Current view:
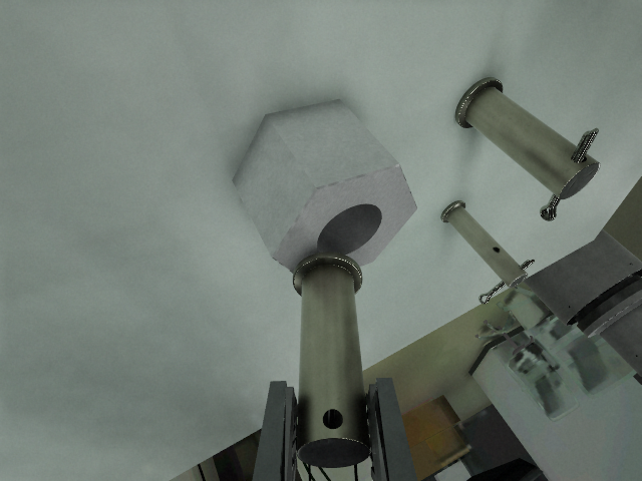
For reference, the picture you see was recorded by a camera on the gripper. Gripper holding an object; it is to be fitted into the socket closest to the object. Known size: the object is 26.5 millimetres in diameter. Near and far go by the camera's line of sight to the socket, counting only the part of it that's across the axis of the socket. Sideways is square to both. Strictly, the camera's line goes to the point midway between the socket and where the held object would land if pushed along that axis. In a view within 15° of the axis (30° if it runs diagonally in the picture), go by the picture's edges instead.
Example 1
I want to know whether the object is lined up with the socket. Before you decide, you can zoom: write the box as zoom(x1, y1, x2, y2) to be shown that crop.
zoom(180, 100, 550, 470)
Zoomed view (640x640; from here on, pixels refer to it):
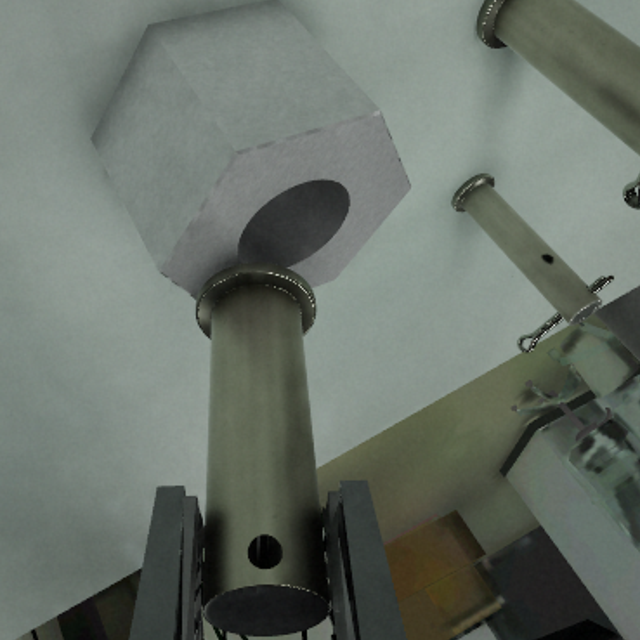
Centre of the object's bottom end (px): x=255, y=304
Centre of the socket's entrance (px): x=295, y=227
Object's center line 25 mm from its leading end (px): x=258, y=397
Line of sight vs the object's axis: 46°
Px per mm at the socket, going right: 4.6
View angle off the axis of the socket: 57°
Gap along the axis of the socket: 7.2 mm
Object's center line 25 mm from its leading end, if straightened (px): x=311, y=397
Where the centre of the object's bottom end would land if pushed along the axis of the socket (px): x=241, y=280
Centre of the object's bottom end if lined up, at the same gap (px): x=311, y=251
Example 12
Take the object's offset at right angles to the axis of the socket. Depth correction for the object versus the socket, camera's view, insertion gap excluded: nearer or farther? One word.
nearer
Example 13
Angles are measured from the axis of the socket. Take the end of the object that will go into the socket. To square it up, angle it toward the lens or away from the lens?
Toward the lens
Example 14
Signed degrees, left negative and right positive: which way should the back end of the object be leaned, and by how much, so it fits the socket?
+19°
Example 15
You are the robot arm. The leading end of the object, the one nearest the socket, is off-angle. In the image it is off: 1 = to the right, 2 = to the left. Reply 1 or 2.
1
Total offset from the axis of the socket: 17.7 mm
